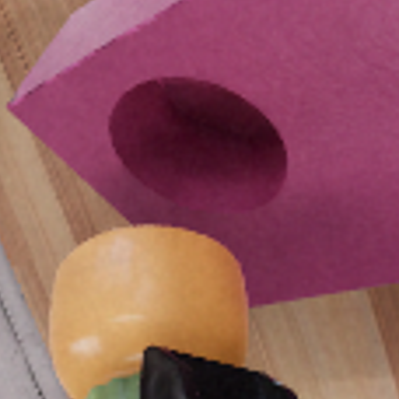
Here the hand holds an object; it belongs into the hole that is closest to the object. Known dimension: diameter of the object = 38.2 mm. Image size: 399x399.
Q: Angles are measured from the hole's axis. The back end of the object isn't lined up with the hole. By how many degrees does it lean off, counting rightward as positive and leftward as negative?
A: +21°

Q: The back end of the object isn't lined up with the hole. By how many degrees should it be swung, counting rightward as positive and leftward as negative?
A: -21°

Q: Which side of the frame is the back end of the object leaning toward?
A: Right

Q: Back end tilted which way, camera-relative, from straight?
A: Toward the camera.

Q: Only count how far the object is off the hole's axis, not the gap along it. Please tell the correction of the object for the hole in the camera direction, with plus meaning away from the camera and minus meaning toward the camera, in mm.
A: -9 mm

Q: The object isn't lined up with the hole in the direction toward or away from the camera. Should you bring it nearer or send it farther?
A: Nearer
